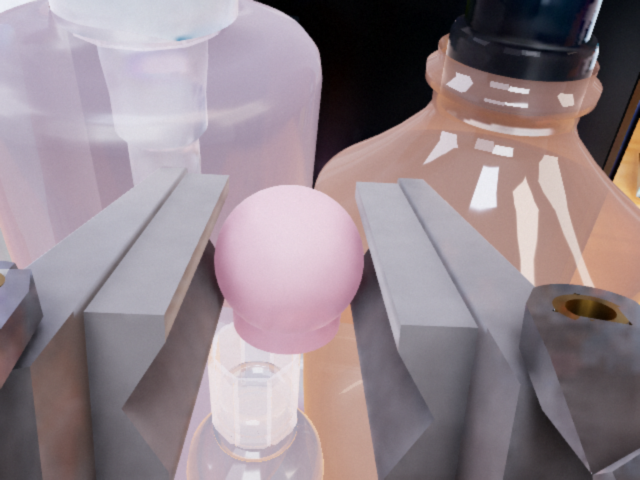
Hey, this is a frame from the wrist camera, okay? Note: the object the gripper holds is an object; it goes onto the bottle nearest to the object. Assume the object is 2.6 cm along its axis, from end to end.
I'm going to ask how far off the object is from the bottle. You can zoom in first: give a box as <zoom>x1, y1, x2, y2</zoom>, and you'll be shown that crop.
<zoom>50, 50, 440, 440</zoom>
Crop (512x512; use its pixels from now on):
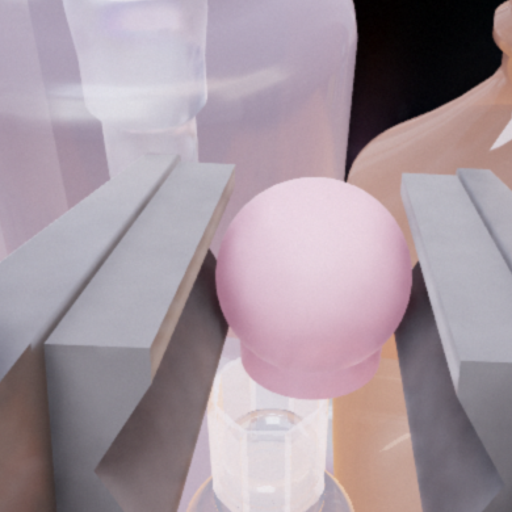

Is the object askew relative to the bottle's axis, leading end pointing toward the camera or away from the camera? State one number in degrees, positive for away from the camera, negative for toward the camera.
-8
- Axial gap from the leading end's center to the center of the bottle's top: 10.7 mm
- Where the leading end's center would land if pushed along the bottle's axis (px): (308, 405)

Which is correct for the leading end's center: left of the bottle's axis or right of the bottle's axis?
Right

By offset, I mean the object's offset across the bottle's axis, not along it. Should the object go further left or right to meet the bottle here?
left
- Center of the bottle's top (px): (269, 390)
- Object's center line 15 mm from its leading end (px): (315, 262)
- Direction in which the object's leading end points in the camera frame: [-0.06, 0.86, 0.51]
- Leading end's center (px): (310, 354)

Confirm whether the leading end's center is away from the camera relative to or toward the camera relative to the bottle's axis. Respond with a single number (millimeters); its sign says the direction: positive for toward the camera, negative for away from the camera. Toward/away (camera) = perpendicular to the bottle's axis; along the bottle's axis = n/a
+2.9

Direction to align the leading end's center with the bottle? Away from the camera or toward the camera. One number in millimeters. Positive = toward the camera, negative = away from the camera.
-2.9
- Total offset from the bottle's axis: 6.5 mm
